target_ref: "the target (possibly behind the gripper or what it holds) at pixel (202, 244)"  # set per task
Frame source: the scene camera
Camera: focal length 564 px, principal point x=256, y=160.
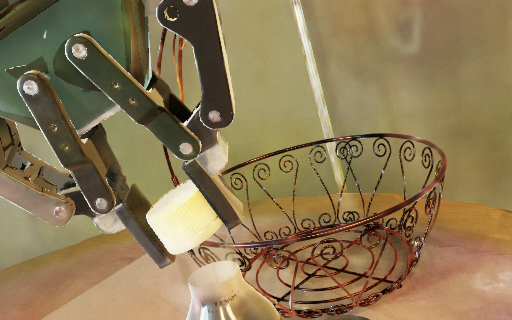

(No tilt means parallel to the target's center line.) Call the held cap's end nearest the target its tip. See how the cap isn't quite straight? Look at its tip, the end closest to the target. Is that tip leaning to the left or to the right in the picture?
Right
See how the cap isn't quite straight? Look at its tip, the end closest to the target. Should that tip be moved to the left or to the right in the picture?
Left
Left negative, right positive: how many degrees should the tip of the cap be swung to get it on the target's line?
-16.4°
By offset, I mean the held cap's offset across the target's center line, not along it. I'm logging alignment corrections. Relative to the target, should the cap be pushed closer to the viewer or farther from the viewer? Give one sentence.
It should be pushed closer to the viewer.
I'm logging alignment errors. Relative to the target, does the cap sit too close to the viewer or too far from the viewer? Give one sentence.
It sits too far from the viewer.
